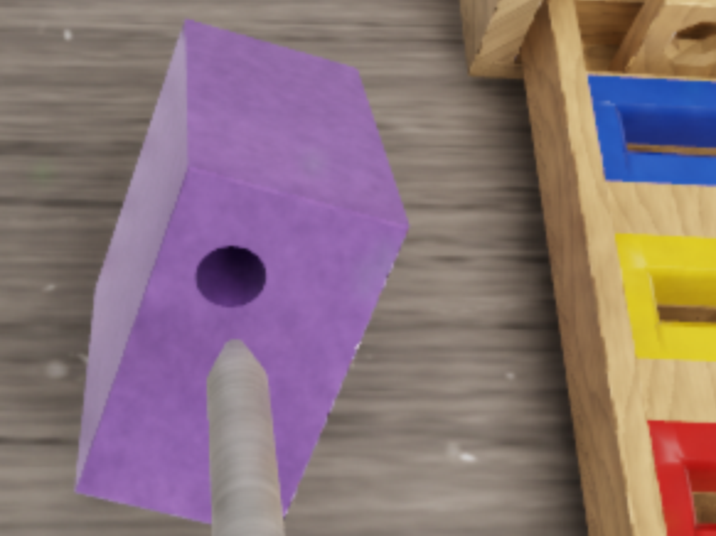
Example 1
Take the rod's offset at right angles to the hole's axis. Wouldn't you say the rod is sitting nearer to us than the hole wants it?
Yes

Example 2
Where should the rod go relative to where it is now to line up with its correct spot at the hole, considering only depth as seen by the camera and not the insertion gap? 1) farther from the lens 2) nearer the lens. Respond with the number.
1
